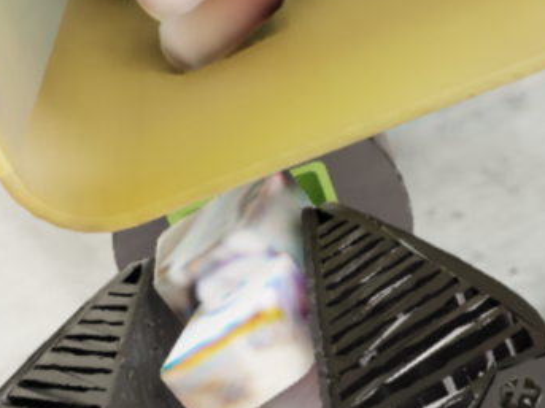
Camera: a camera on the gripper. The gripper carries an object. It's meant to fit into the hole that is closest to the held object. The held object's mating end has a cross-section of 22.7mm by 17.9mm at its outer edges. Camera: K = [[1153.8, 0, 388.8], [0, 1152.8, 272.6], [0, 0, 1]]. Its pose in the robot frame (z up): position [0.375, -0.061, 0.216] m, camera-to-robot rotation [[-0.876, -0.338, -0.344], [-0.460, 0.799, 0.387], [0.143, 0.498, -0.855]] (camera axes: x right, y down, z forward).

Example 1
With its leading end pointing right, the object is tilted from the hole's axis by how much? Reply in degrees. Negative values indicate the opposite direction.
-1.4
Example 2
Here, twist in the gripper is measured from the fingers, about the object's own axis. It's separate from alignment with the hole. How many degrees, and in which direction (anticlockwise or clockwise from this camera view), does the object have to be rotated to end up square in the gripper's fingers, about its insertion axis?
13.6°, clockwise
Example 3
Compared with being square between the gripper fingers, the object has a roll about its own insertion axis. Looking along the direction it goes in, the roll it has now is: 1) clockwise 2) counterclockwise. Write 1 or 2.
2
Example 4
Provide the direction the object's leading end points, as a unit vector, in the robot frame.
[-0.04, 0.12, -0.99]
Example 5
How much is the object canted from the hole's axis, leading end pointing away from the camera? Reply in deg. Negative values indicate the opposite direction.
7.2
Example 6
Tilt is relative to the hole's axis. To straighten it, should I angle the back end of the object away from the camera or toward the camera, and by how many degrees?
Away from the camera, 7.2 degrees
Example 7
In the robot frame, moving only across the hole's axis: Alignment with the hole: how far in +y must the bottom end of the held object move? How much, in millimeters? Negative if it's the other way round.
9.6
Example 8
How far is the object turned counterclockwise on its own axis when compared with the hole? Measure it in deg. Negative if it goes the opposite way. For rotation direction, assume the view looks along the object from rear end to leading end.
13.8
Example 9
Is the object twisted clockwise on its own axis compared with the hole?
No
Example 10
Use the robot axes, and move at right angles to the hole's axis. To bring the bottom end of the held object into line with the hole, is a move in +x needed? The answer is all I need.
No
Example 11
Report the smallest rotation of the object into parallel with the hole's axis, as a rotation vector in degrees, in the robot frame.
[-7, -2, 0]
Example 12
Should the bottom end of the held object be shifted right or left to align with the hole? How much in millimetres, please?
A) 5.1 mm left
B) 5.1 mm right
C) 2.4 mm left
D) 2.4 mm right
D
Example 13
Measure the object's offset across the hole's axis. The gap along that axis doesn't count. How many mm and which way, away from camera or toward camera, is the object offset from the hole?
12.3 mm toward the camera.
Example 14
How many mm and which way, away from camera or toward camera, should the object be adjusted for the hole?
12.3 mm away from the camera.
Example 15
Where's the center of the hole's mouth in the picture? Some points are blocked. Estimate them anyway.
[265, 240]
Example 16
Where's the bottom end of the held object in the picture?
[250, 239]
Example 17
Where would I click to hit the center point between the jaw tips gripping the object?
[244, 246]
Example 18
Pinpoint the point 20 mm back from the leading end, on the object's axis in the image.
[258, 291]
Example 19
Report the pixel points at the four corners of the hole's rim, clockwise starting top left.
[176, 215], [315, 169], [350, 265], [219, 308]
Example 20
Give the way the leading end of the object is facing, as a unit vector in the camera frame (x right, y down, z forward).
[-0.16, -0.38, 0.91]
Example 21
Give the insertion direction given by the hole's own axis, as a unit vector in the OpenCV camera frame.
[-0.14, -0.50, 0.86]
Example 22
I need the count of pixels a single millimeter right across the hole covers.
5.7
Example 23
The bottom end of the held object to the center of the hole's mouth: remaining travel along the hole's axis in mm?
22.0 mm
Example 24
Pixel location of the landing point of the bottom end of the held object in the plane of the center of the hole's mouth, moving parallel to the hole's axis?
[245, 178]
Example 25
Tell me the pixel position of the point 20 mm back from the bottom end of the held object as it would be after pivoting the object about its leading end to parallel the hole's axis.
[256, 307]
